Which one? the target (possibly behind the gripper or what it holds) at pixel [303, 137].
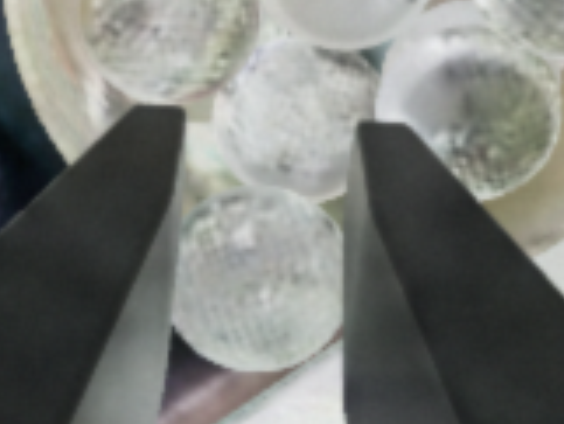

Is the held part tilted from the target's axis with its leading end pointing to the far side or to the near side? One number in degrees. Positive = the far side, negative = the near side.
6.6
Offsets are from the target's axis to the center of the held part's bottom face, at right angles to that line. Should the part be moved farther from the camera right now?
No
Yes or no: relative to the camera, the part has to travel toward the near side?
Yes
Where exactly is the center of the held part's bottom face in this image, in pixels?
(256, 273)
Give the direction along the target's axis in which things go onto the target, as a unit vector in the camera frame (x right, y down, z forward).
[0.01, -0.28, 0.96]
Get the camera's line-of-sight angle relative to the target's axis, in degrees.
25.0°
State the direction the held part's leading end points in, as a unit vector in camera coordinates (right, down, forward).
[0.01, -0.17, 0.99]
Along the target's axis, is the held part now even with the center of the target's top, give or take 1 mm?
no
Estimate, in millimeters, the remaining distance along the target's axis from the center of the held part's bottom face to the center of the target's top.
8.2 mm
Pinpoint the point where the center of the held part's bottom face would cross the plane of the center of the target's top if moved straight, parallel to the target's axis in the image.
(255, 224)
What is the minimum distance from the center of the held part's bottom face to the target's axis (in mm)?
9.3 mm
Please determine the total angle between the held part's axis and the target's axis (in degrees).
6.6°
